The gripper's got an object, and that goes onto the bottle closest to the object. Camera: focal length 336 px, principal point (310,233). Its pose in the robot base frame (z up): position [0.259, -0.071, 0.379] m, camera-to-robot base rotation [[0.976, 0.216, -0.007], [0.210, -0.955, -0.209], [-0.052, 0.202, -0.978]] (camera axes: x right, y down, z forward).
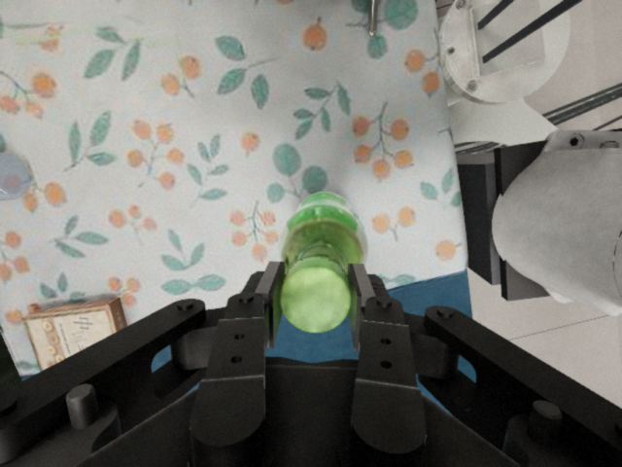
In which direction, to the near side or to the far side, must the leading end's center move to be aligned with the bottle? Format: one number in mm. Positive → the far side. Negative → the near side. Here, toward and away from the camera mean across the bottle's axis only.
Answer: 2.2
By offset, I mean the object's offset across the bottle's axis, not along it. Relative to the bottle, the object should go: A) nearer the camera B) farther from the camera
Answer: B
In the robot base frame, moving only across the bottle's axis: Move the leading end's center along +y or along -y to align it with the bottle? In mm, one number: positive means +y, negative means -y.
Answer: -1.9
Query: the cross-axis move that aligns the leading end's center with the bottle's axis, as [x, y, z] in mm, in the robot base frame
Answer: [2.0, -1.9, 0.0]
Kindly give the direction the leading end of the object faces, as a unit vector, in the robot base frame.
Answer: [-0.01, 0.00, -1.00]
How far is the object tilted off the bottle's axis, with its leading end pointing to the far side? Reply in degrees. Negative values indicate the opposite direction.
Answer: 0
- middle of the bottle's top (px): (320,277)
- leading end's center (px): (316,286)
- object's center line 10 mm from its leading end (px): (315,294)
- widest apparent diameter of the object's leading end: 66 px
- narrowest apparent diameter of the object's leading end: 62 px
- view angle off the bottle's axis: 19 deg
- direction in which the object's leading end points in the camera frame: [0.04, -0.20, 0.98]
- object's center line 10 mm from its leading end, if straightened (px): (315,294)
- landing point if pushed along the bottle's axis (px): (317,273)
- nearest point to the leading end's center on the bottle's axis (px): (319,291)
